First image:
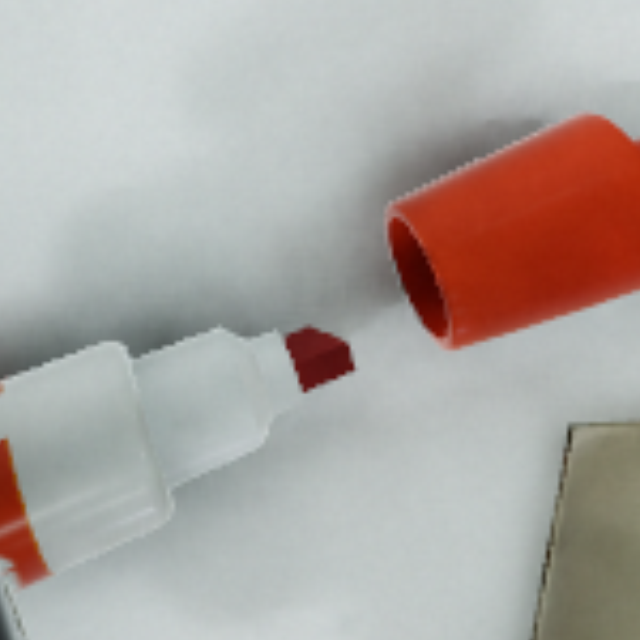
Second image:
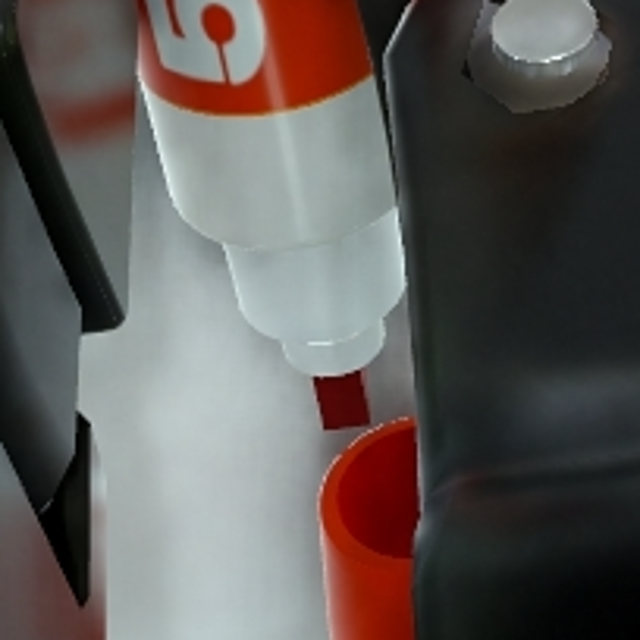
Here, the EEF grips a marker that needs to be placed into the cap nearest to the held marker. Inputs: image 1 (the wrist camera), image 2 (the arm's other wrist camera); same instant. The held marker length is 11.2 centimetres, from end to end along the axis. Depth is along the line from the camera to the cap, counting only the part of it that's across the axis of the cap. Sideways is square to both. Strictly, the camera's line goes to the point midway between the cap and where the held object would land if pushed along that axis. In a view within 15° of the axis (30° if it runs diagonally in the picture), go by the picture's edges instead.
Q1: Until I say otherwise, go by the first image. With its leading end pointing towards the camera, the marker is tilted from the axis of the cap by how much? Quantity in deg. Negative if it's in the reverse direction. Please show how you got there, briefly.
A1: If it were straight, the marker would be seen about 79° from end-on
It's seen about 80° from end-on
Its rear end leans 80 - 79 = 1° away from the camera, so its leading end points towards the camera
Answer: +1
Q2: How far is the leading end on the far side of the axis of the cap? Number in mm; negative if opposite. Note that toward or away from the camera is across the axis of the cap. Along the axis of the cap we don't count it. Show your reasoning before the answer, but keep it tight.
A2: The first image: leading end at [346, 348], cap at [417, 277]
The second image: leading end at [347, 411], cap at [421, 489]
Let g be the gap along the axis, d the offset away from the first image's camera, and s the offset downward in the first image
s ≈ 3.5 mm
In the first image it looks 8.9 mm out along the axis: 0.96 g + 0.27 d = 8.9
In the second image it looks -4.1 mm across the axis (right is positive): -0.49 d - 0.87 s = -4.1
Solving: g = 8.7 mm, d = 2.2 mm
Answer: +2.2
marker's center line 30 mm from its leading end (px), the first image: [40, 476]
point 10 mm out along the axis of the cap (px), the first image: [323, 315]
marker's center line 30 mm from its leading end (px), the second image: [273, 51]
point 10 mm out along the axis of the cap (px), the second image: [403, 386]
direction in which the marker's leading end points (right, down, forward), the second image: [0.12, 0.86, 0.50]
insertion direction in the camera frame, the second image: [0.12, 0.85, 0.51]
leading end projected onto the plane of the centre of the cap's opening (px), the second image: [364, 500]
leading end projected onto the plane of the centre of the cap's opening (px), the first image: [426, 314]
